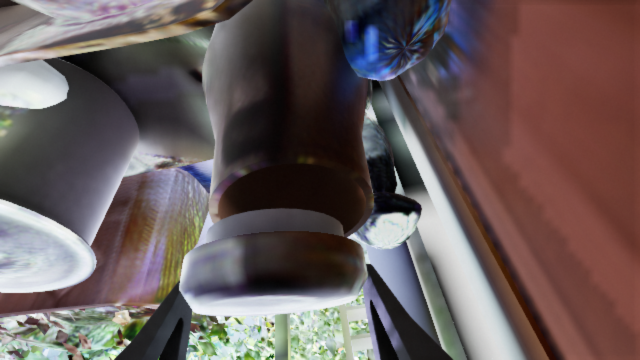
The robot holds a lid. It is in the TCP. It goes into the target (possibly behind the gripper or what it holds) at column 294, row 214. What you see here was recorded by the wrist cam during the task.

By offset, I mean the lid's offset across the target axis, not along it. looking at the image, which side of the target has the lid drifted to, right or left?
left
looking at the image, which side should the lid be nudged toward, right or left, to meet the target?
right
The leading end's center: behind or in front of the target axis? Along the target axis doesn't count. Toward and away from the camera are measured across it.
Behind
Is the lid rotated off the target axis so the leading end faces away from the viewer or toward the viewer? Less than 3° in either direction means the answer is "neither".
Toward
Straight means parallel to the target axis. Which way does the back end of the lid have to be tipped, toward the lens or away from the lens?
Toward the lens
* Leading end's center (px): (277, 236)
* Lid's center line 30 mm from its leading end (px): (278, 301)
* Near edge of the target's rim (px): (294, 162)
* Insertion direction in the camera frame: [-0.10, -0.75, 0.65]
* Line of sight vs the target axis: 56°
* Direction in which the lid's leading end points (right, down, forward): [-0.09, -0.86, 0.50]
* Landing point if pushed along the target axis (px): (277, 224)
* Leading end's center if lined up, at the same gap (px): (294, 226)
